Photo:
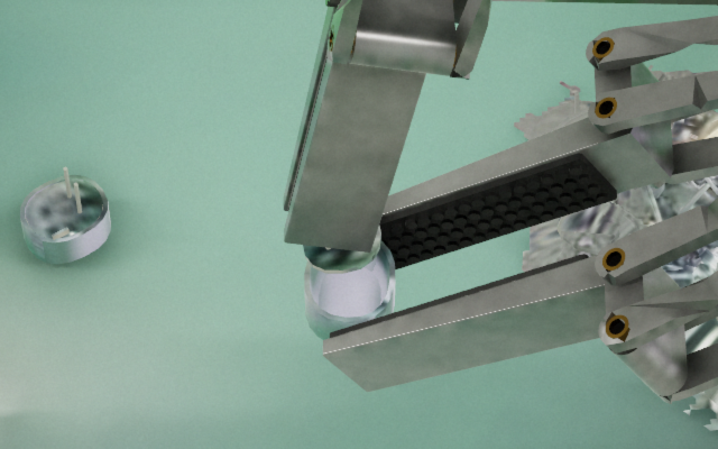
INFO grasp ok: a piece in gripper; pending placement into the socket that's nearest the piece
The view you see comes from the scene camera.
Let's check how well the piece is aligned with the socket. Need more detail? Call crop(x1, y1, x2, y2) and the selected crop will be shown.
crop(260, 150, 460, 350)
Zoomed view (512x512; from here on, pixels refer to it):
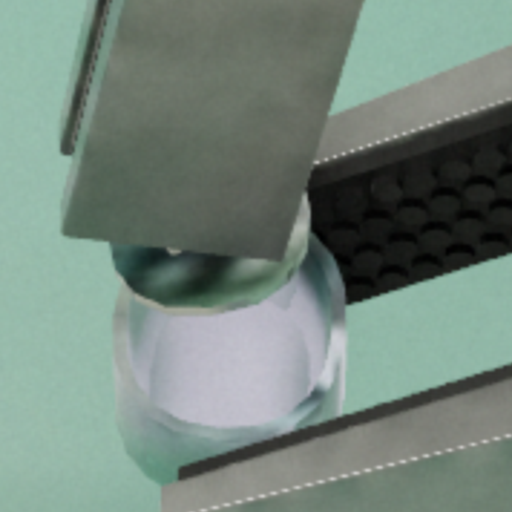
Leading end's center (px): (209, 227)
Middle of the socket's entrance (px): (230, 323)
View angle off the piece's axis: 45°
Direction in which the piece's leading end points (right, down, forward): [0.14, 0.70, 0.71]
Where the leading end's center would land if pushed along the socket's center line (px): (209, 264)
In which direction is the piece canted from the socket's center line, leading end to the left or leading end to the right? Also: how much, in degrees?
Right, 8°
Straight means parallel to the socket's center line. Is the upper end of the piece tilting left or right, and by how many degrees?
Left, 8 degrees
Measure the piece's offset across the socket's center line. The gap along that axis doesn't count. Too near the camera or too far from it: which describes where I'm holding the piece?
Too far from it.
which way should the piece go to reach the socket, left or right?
right
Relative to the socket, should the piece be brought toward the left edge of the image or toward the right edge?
It should be brought toward the right edge.
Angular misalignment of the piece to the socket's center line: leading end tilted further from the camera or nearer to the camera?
Nearer
